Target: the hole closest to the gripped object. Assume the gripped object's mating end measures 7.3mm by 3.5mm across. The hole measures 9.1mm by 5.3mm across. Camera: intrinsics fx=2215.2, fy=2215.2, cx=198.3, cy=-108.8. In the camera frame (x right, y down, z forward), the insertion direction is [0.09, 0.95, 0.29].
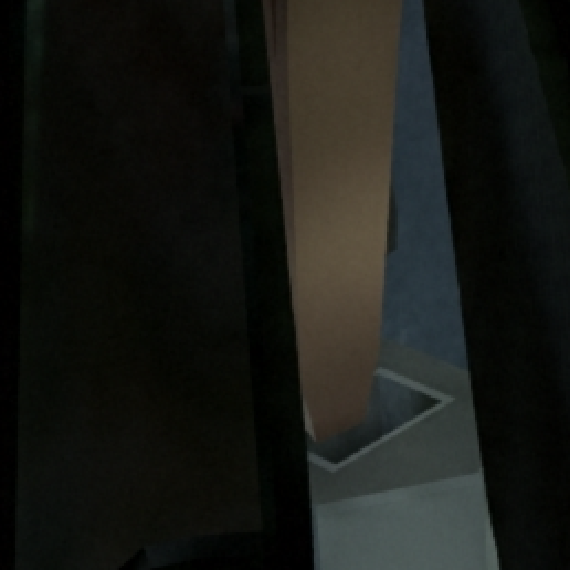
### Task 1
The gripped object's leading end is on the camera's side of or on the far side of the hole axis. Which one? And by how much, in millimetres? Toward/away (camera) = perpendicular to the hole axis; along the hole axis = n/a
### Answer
camera's side, 2 mm
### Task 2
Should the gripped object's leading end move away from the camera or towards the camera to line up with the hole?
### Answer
away
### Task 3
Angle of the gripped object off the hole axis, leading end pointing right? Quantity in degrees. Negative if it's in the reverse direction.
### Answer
-4
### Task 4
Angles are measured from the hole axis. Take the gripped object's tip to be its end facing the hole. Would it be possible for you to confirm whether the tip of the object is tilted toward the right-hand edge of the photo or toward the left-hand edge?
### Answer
It is tilted toward the left-hand edge.
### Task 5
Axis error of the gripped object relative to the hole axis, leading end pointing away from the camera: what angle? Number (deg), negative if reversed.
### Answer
17
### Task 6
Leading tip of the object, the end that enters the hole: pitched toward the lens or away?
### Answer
Away
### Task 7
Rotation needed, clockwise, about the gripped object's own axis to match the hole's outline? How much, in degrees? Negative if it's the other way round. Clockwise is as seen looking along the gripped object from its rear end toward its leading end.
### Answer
-15
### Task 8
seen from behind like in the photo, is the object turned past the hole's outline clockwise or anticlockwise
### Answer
clockwise
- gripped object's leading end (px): [329, 419]
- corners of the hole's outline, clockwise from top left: [272, 433], [378, 373], [442, 401], [336, 464]
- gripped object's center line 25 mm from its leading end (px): [330, 87]
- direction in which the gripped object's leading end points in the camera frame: [0.03, 0.83, 0.56]
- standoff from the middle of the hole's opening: 1 mm
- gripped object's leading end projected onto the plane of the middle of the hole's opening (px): [330, 438]
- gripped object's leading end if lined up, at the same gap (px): [356, 398]
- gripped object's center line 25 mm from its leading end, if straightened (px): [296, 19]
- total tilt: 18°
